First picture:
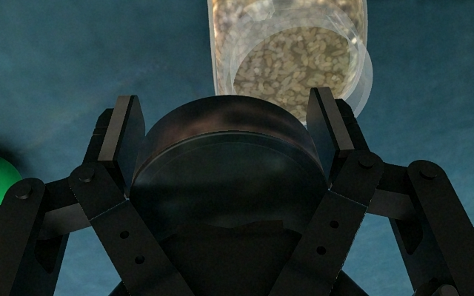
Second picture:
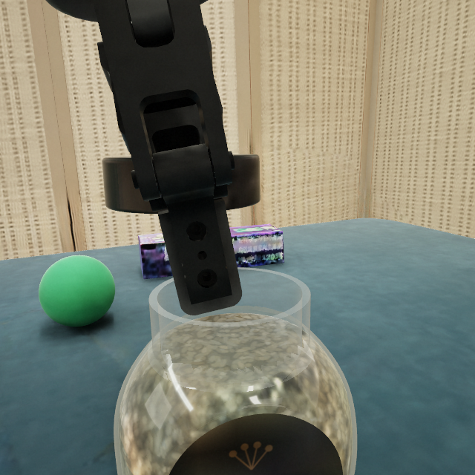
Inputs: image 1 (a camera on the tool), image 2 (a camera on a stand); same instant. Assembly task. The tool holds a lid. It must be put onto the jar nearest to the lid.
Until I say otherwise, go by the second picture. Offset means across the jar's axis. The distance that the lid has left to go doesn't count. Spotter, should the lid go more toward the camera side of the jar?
Yes
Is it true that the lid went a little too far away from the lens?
Yes
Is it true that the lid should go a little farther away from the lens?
No
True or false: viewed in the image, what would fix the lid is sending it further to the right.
True
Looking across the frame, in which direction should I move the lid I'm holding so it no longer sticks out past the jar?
To the right.
